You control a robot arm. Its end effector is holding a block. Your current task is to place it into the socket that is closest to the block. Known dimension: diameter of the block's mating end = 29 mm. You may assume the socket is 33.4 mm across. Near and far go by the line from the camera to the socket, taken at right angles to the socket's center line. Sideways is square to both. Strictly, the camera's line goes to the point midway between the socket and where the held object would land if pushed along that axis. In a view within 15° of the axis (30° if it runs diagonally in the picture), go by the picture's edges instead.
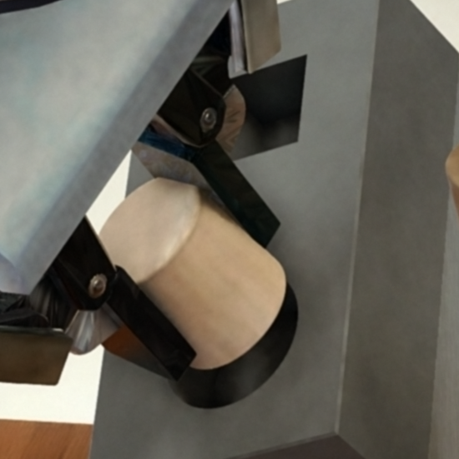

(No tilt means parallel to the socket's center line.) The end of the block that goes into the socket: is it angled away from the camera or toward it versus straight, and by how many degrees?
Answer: Toward the camera, 8°

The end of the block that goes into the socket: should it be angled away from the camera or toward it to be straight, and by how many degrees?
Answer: Away from the camera, 8°

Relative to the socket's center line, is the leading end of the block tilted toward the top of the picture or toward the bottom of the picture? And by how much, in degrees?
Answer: Down, 1°

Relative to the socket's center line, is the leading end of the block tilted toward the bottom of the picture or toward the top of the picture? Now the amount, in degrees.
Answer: Down, 1°
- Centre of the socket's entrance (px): [231, 338]
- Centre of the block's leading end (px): [232, 313]
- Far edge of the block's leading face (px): [203, 287]
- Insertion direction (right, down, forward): [0.54, 0.48, 0.69]
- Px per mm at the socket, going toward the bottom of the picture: 4.8
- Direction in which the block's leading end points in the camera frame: [0.60, 0.55, 0.58]
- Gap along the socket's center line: 3 mm
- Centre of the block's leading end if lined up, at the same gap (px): [223, 331]
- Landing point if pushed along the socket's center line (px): [239, 319]
